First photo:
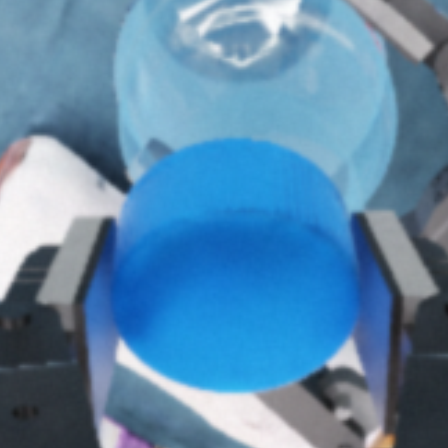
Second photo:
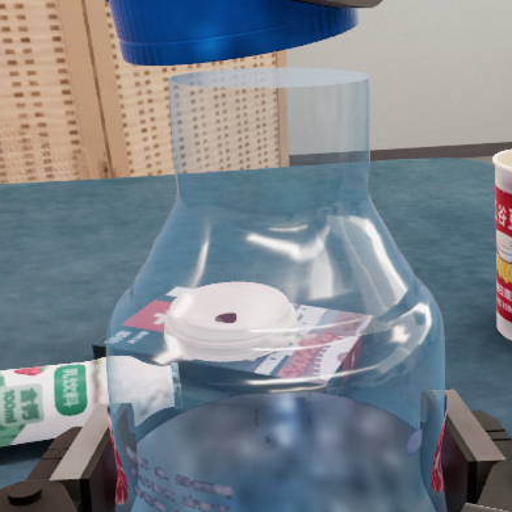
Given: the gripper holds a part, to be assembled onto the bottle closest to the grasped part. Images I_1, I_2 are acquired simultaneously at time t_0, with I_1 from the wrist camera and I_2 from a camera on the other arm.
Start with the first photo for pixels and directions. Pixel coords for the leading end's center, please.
(233, 235)
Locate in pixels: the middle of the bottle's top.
(272, 220)
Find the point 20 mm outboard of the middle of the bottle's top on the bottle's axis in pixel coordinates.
(281, 277)
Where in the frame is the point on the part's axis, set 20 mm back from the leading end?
(236, 312)
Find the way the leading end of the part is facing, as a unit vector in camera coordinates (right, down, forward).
[-0.04, -0.47, 0.88]
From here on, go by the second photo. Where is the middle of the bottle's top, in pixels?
(269, 75)
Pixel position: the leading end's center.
(241, 38)
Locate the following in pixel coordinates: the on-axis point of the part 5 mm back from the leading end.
(236, 7)
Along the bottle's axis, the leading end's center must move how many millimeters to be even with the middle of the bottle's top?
5.6 mm
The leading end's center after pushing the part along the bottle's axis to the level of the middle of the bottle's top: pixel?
(243, 72)
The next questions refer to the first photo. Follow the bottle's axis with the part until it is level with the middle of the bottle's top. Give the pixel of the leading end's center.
(232, 220)
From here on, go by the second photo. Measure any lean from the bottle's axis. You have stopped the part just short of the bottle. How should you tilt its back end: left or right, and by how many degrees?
Right, 7°
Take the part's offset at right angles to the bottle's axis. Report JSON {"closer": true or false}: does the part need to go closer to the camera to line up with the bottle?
{"closer": true}
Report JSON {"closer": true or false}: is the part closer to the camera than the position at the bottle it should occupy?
{"closer": false}
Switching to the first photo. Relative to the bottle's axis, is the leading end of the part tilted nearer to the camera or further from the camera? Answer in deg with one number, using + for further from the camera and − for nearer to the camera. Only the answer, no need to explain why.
-9
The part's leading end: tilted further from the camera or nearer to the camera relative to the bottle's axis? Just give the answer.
Nearer
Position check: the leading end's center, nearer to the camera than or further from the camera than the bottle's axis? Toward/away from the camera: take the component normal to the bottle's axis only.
Nearer
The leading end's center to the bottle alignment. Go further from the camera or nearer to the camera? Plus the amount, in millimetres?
Further, 0.8 mm
